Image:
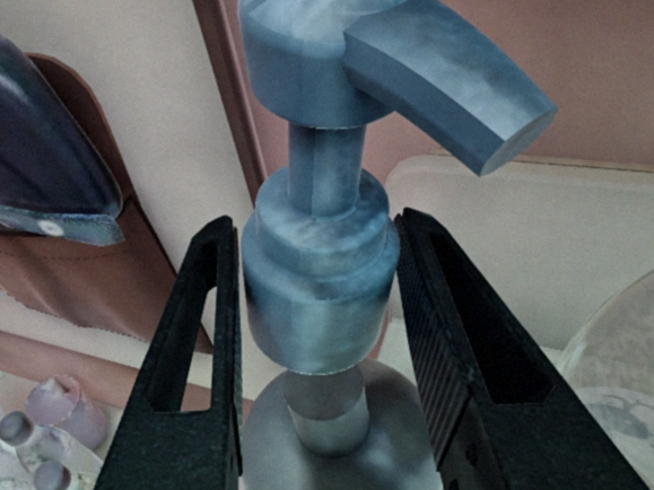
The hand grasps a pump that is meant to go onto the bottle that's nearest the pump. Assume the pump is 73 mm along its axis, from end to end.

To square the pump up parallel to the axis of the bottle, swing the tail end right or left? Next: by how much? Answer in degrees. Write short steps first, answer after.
Bottom at (314, 317)
50 mm back along its center line: (327, 127)
If it were straight, that would be at (270, 128)
The difference has a component of 55.4 px right
At about 6.7 px/mm, that's 55.4 / 6.7 = 8.3 mm
Its tail end leans asin(8.3 / 50) = 10° that way, so its bottom points left
So: 10° left
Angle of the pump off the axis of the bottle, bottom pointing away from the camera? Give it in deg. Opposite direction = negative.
3
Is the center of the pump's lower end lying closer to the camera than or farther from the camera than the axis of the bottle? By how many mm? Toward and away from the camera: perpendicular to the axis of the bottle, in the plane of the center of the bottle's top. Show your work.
Bottom at (314, 317), bottle at (322, 383)
Gap along the axis ≈ 42.4 mm
Pushed straight on, it lands at (334, 403)
Its miss has a component of 22.4 px closer to the camera
Scale that way ≈ 3.1 px/mm
Offset = 22.4 / 3.1 = 7.2 mm
So: 7.2 mm closer
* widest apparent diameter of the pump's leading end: 133 px
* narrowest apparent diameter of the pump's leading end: 109 px
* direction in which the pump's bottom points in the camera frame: [0.03, 0.57, 0.82]
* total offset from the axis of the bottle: 7.5 mm
